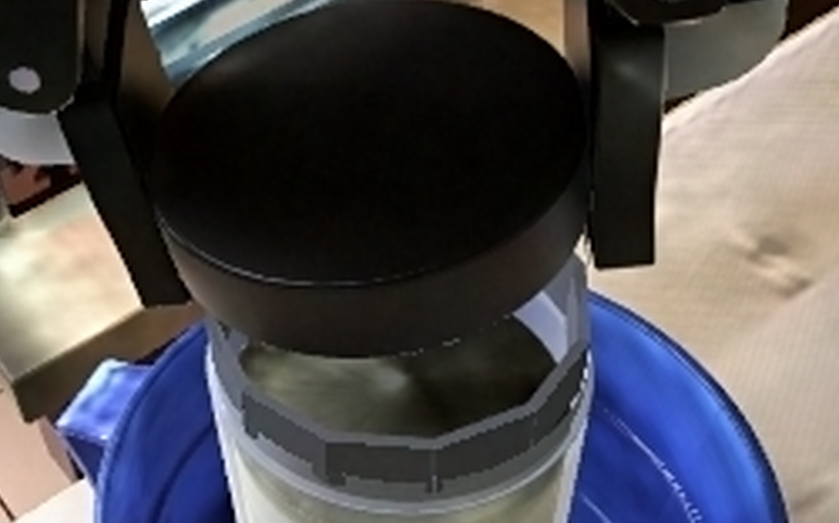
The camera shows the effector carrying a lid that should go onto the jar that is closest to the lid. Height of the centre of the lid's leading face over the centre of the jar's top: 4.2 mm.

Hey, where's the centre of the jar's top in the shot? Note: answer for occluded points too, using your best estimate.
[393, 293]

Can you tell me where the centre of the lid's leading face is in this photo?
[369, 201]

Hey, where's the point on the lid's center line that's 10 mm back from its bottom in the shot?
[357, 143]

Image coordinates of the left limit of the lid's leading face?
[171, 223]

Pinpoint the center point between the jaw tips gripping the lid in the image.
[381, 251]

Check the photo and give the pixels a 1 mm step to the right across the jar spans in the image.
8.4

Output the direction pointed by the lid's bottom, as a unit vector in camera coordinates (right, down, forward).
[0.29, 0.63, 0.72]

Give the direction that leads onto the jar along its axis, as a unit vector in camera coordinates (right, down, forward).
[0.16, 0.66, 0.73]

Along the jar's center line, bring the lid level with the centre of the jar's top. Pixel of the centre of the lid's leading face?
[369, 224]

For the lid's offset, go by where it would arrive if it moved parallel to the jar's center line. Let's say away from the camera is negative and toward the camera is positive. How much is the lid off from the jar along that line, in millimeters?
-12 mm

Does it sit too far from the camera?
Yes.

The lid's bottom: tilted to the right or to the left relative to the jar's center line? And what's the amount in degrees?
right, 7 degrees

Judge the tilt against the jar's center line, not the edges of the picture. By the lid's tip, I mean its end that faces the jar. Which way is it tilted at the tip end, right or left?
right
